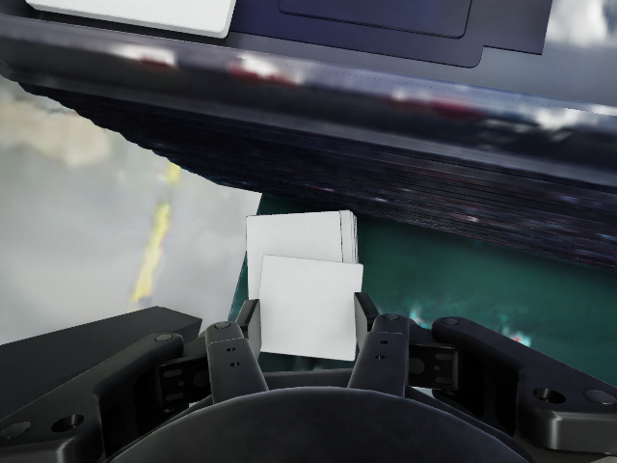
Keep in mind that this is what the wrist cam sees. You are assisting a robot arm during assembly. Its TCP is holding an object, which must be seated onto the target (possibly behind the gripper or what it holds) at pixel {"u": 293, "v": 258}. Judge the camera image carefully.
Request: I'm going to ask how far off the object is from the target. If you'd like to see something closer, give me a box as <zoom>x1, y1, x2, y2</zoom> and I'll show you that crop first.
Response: <zoom>90, 110, 430, 450</zoom>
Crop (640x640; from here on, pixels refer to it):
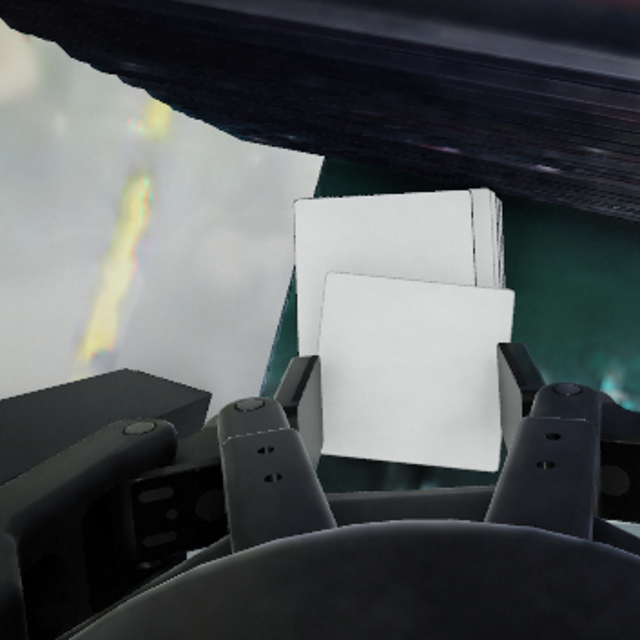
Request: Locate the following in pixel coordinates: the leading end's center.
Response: (411,369)
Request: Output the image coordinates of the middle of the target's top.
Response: (384,279)
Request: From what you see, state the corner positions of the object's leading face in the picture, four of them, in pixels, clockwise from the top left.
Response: (326,270), (514,289), (497,470), (307,450)
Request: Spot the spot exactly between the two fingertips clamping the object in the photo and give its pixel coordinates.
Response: (410,383)
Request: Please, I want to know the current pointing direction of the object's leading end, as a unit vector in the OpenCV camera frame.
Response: [0.00, 0.05, 1.00]
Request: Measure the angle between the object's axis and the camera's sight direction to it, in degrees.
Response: 9°
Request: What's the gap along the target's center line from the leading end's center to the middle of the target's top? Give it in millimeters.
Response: Unclear from nearly end-on: probably 0 to 15 mm. A look from the side would settle it.
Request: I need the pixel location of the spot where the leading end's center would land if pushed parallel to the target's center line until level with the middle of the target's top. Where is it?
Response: (413,367)
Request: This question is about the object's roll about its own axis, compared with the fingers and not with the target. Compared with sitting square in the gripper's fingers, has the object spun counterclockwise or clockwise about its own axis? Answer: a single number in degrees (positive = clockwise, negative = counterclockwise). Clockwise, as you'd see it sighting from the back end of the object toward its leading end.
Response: 9
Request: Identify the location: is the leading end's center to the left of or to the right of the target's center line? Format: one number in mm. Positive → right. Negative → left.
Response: 7.7
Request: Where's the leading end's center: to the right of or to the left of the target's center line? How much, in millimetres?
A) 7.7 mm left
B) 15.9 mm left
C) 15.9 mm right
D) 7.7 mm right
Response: D
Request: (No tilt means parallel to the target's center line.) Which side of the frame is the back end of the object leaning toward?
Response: Right
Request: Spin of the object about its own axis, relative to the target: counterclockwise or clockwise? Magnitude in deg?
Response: Clockwise, 8°
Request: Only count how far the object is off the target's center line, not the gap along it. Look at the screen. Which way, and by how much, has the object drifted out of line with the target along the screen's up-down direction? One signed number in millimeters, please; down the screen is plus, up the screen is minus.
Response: +22.5 mm
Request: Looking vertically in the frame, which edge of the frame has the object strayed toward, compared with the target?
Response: The bottom edge
